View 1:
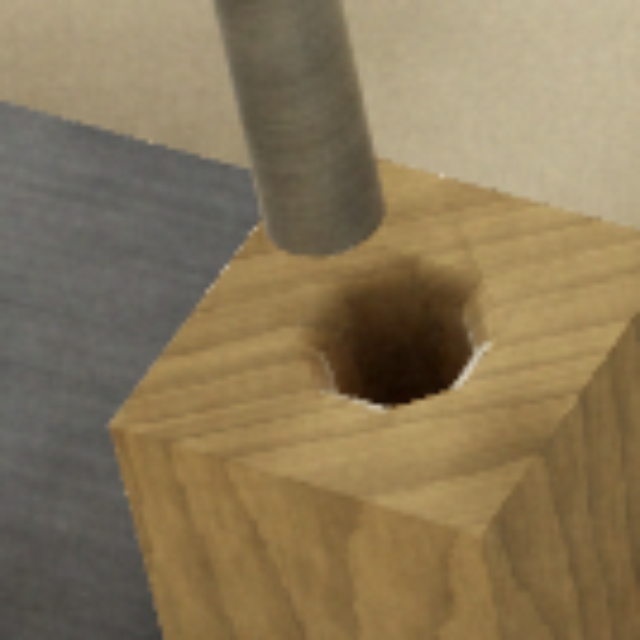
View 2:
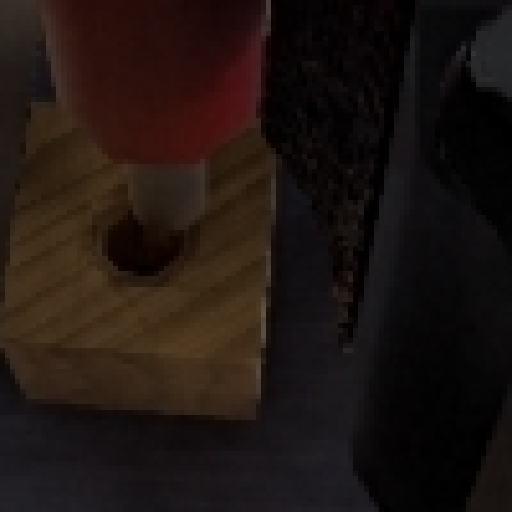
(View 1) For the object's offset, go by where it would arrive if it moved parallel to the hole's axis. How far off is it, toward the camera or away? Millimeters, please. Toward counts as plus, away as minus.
-1 mm
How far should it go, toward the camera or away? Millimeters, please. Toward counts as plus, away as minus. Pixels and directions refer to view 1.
+1 mm
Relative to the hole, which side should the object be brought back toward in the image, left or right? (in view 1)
Right
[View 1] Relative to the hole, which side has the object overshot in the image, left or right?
Left
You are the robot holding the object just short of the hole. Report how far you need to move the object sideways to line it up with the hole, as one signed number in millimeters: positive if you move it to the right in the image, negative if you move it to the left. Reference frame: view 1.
+3 mm
